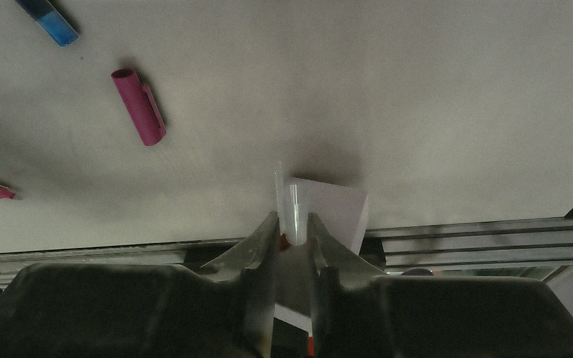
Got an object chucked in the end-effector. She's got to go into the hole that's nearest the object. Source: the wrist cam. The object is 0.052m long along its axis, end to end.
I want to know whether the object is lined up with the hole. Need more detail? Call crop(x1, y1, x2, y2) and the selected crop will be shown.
crop(230, 150, 360, 280)
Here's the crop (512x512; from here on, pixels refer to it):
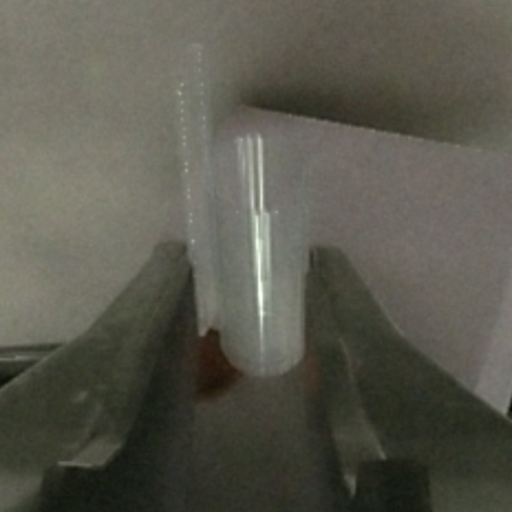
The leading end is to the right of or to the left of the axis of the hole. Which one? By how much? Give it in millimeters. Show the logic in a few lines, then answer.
Leading end at [252, 334], hole at [189, 353]
Gap along the axis ≈ 9.2 mm
Pushed straight in, it lands at [264, 367]
Its miss has a component of 64.2 px to the right
Scale that way ≈ 6.81 px/mm
Offset = 64.2 / 6.81 = 9.4 mm
=> right, 9.4 mm
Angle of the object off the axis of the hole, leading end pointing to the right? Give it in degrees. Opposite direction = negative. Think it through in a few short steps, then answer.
Leading end at [252, 334]
50 mm back along its center line: [241, 81]
If it were straight, that would be at [162, 90]
The difference has a component of 75.4 px to the right
At about 9.51 px/mm, that's 75.4 / 9.51 = 7.9 mm
Its back end leans asin(7.9 / 50) = 9° that way, so its leading end points to the left
=> -9
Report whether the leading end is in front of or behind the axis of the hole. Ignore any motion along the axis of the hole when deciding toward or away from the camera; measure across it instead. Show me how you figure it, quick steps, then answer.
Leading end at [252, 334], hole at [189, 353]
Gap along the axis ≈ 9.2 mm
Pushed straight in, it lands at [264, 367]
Its miss has a component of 43.0 px toward the viewer
Scale that way ≈ 5.87 px/mm
Offset = 43.0 / 5.87 = 7.3 mm
=> in front
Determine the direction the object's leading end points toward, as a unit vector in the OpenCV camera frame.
[0.04, 0.68, 0.73]
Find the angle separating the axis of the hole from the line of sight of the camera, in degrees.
33°
